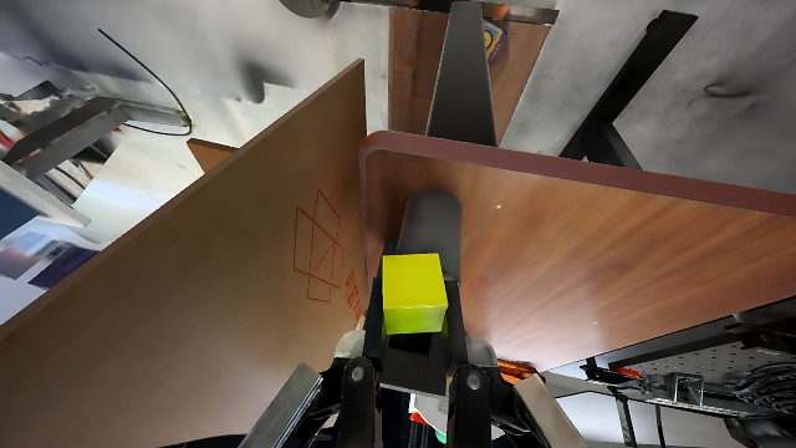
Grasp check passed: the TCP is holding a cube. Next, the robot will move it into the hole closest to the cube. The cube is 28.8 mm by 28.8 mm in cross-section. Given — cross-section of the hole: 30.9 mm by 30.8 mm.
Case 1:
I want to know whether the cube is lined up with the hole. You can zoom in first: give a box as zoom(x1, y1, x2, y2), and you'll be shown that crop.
zoom(300, 240, 460, 400)
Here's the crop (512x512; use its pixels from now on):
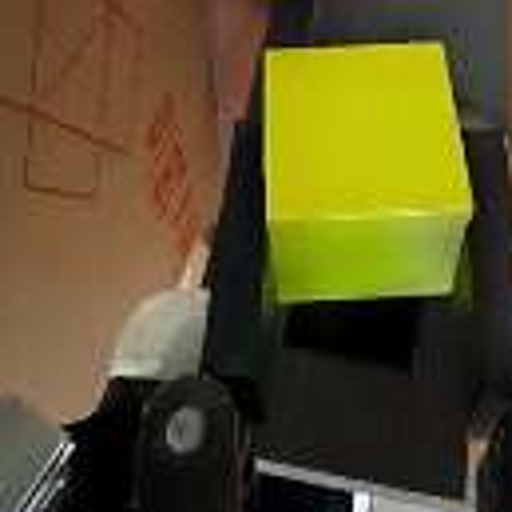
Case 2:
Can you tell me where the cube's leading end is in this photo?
(357, 215)
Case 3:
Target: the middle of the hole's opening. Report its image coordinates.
(355, 282)
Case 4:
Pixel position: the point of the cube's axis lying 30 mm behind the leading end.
(361, 123)
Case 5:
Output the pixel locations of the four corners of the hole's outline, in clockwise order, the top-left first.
(300, 204), (430, 226), (417, 371), (273, 343)
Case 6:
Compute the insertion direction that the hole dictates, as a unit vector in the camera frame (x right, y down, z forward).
[0.02, 0.63, 0.78]
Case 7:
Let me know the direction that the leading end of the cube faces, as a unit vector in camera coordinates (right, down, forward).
[0.02, 0.69, 0.72]
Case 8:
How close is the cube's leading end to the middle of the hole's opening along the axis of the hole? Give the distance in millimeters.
Can't tell exactly from this far: probably 43 to 64 mm. A closer look would help.
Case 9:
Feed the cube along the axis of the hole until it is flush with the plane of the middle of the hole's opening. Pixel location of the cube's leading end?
(353, 295)
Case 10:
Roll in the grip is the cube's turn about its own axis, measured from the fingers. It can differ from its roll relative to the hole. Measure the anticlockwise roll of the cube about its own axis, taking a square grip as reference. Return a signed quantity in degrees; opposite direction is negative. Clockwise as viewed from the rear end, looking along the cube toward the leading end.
+6
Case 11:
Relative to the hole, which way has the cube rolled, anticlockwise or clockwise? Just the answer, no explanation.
Anticlockwise
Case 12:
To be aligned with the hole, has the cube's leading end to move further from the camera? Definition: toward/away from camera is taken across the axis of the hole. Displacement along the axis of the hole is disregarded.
Yes
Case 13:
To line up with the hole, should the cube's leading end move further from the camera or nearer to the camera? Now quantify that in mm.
Further, 2.7 mm
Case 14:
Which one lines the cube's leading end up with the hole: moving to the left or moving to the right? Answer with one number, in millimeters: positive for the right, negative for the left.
+0.3
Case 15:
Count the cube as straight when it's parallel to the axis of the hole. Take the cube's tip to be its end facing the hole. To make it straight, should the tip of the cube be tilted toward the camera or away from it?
The tip should be tilted 5° away from the camera.
